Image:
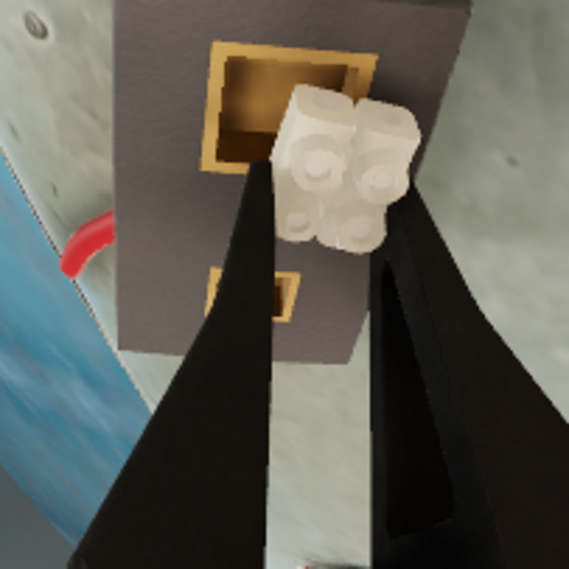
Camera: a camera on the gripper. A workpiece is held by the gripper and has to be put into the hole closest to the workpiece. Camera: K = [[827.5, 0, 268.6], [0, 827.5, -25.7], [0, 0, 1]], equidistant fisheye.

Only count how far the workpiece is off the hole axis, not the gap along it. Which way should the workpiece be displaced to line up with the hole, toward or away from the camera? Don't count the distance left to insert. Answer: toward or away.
toward
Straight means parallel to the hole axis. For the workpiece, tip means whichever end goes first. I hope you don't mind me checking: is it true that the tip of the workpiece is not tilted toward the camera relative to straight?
Yes
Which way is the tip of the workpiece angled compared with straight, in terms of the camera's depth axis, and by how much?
Away from the camera, 12°
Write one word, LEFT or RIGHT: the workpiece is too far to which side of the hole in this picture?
RIGHT
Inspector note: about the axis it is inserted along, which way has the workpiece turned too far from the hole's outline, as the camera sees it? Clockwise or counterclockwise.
clockwise
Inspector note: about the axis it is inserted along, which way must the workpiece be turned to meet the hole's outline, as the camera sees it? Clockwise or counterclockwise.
counterclockwise
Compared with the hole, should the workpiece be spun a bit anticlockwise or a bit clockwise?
anticlockwise
